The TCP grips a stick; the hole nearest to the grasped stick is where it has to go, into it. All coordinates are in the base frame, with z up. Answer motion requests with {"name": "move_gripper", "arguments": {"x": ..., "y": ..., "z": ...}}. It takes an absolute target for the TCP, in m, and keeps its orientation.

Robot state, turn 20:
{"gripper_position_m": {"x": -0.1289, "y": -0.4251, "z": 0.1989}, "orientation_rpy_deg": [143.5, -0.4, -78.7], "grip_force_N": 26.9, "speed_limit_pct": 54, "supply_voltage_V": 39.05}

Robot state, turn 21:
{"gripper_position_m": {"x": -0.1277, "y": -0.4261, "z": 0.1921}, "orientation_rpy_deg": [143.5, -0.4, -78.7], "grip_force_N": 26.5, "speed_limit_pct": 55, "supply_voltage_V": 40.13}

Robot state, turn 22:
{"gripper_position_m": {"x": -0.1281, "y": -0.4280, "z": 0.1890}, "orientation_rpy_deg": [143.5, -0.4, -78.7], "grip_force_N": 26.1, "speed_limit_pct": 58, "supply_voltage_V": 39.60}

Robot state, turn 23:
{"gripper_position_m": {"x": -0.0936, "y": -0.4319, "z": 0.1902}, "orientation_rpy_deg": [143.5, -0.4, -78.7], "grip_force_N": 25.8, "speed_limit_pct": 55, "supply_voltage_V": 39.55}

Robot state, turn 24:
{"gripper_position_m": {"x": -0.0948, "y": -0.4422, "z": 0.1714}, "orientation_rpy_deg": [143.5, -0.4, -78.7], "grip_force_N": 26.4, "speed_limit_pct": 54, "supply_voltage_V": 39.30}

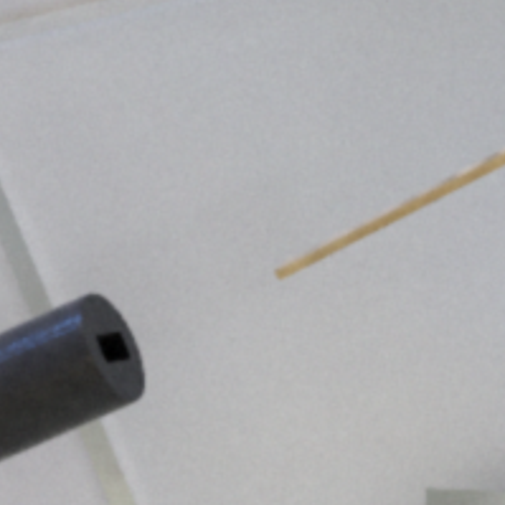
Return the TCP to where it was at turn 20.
{"name": "move_gripper", "arguments": {"x": -0.1289, "y": -0.4251, "z": 0.1989}}
